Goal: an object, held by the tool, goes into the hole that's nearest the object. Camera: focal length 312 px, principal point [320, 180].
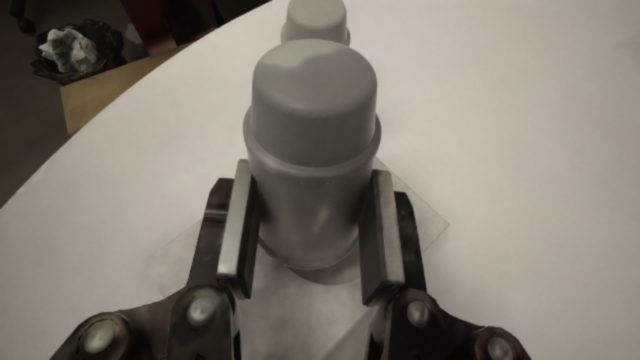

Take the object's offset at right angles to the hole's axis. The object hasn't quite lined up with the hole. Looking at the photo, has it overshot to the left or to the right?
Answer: It has overshot to the left.

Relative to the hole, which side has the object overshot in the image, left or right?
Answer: Left

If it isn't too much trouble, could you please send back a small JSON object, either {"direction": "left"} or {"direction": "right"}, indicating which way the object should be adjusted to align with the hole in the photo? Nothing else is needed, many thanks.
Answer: {"direction": "right"}

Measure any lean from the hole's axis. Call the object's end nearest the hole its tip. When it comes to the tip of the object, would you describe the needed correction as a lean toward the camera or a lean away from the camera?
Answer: Away

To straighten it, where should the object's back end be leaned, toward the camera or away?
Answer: It should be leaned toward the camera.

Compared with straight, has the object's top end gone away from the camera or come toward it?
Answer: Away
